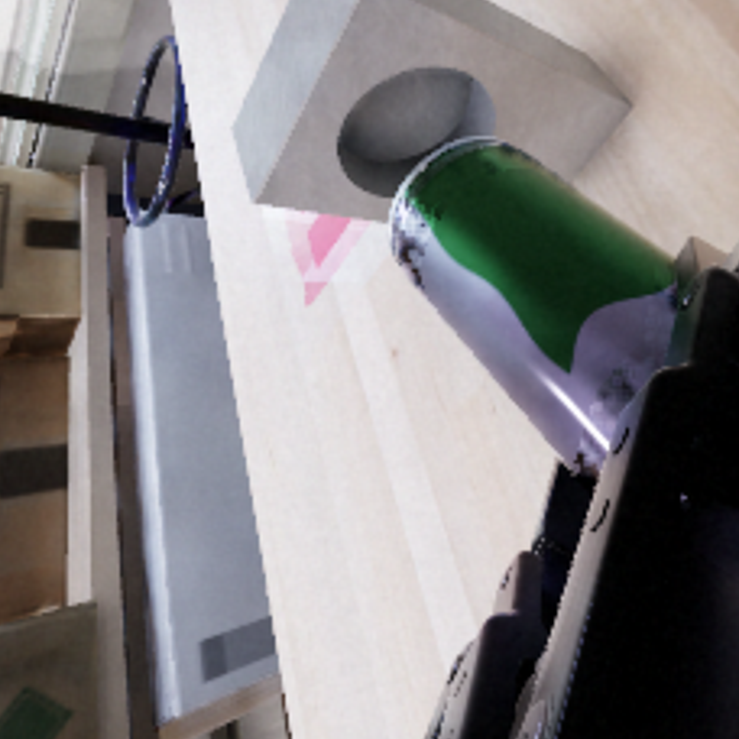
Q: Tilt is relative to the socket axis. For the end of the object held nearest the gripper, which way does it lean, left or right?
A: right
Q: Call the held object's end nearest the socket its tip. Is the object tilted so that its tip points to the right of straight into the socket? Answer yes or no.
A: no
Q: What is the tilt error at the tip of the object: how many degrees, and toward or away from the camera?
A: 8° away from the camera
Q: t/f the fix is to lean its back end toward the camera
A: false
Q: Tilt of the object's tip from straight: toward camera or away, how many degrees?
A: Away, 8°
